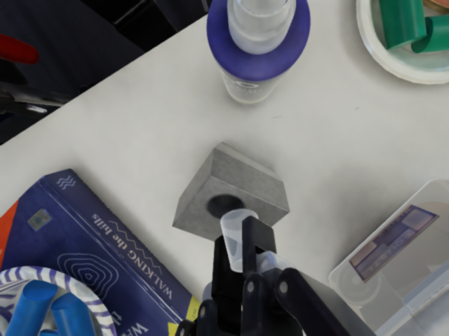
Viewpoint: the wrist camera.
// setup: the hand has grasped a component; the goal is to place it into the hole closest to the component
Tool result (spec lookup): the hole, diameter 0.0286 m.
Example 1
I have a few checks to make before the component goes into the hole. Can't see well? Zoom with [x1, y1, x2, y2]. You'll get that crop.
[160, 140, 290, 270]
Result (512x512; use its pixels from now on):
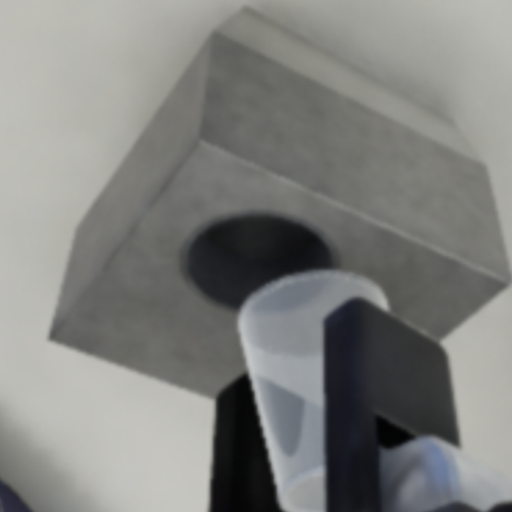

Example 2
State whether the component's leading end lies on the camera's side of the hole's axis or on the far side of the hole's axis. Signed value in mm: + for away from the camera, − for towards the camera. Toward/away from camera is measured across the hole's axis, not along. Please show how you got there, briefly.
Leading end at (312, 314), hole at (259, 265)
Gap along the axis ≈ 18.6 mm
Pushed straight in, it lands at (311, 234)
Its miss has a component of 32.7 px towards the camera
Scale that way ≈ 3.5 px/mm
Offset = 32.7 / 3.5 = 9.3 mm
Answer: -9.3

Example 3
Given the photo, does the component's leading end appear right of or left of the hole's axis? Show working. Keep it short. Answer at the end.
Leading end at (312, 314), hole at (259, 265)
Gap along the axis ≈ 18.6 mm
Pushed straight in, it lands at (311, 234)
Its miss has a component of 51.4 px right
Scale that way ≈ 5.23 px/mm
Offset = 51.4 / 5.23 = 9.8 mm
Answer: Right

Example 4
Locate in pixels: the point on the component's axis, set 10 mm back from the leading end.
(321, 366)

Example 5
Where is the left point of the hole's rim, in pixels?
(186, 264)

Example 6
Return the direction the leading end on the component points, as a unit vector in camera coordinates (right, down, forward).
[-0.09, -0.70, 0.71]

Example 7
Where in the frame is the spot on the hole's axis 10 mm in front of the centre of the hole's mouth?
(257, 306)

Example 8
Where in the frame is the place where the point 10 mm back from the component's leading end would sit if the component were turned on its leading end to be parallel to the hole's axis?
(313, 363)

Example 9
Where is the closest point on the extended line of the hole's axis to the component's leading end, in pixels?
(256, 345)
